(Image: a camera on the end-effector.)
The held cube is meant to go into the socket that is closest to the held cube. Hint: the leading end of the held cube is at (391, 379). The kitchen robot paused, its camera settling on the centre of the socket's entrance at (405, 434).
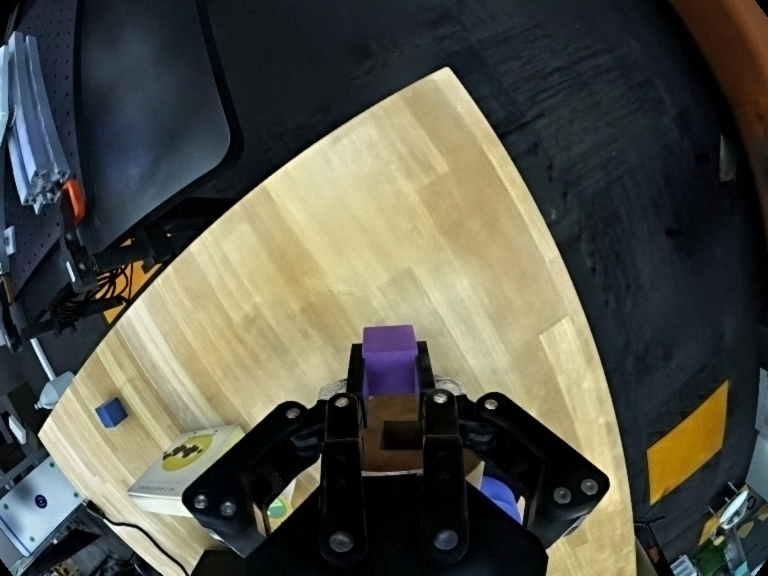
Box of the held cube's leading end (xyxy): [366, 363, 418, 396]
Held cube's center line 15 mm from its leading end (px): (389, 356)
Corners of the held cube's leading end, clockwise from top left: (367, 366), (413, 363), (418, 393), (366, 396)
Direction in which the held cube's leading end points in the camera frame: [0.05, 0.93, 0.37]
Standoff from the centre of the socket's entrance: 35.8 mm
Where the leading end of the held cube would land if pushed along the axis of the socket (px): (393, 432)
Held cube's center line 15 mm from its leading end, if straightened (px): (390, 353)
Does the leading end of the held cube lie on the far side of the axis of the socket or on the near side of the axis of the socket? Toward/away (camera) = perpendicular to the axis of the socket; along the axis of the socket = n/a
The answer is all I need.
Far side
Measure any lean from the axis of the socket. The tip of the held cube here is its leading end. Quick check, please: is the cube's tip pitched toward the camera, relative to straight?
No
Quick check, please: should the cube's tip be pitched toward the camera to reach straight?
Yes
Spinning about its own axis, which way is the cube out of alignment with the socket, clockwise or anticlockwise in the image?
It's out anticlockwise.
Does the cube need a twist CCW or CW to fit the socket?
It needs a 5° twist CW.
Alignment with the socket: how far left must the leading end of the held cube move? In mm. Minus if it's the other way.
-6.9
